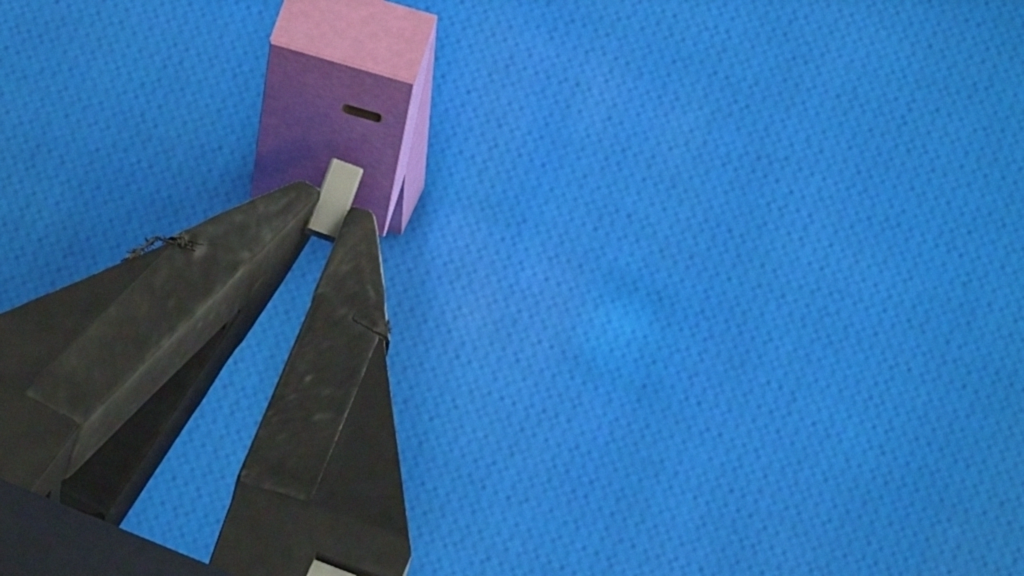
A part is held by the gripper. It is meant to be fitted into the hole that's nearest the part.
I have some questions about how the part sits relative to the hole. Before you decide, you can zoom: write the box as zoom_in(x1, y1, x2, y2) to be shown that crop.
zoom_in(220, 20, 450, 250)
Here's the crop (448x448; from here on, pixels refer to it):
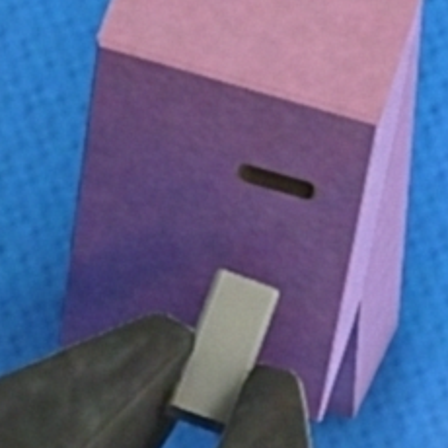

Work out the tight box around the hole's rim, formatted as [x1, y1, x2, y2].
[241, 165, 313, 198]

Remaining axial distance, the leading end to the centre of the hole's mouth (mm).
8 mm

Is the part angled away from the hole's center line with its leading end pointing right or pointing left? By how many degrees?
right, 1 deg

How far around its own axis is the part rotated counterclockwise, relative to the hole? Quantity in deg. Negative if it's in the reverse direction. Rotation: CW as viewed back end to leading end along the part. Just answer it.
-6

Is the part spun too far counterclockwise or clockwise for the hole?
Clockwise

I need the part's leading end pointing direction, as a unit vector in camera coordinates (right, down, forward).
[0.25, -0.79, 0.56]

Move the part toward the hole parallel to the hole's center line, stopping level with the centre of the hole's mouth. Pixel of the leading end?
(273, 205)

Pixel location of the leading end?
(246, 285)

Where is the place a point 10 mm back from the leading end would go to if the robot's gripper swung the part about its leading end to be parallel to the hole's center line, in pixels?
(211, 390)

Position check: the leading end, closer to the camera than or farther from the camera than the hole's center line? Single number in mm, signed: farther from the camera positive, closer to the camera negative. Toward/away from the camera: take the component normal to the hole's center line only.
3

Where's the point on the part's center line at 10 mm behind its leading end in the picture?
(208, 388)

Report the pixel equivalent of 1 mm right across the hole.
13.3
